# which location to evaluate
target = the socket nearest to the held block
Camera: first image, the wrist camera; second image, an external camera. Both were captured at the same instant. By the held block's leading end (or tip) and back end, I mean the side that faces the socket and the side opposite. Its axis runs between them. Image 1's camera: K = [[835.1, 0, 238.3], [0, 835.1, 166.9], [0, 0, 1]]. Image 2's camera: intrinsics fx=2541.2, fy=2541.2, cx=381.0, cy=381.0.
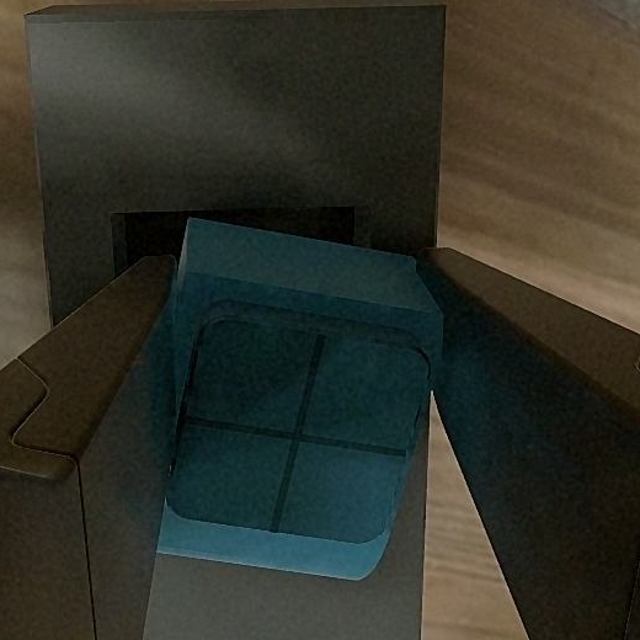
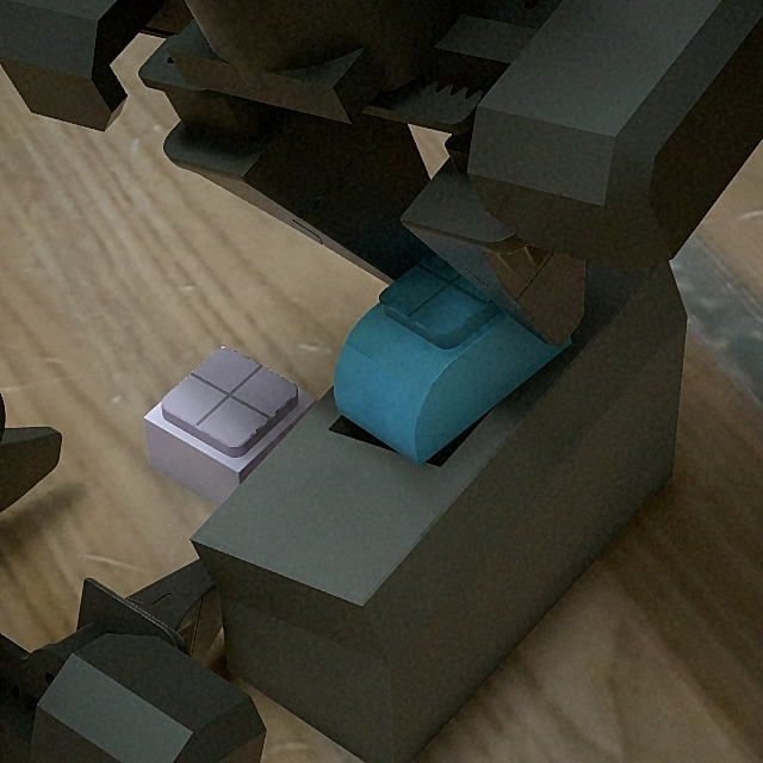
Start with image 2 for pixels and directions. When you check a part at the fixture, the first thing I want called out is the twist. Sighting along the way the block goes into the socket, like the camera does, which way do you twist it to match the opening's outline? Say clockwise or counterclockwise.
counterclockwise

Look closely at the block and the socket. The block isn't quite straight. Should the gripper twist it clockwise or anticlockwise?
anticlockwise

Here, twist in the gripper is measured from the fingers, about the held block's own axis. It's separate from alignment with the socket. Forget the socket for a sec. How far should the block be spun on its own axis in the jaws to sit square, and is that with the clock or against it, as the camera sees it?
12.4 degrees against the clock

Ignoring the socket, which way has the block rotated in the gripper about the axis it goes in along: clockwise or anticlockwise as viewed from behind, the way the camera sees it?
clockwise

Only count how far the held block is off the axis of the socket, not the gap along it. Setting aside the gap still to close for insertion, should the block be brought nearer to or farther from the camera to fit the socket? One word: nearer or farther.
farther

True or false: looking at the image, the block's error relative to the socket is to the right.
True

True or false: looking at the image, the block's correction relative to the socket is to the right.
False
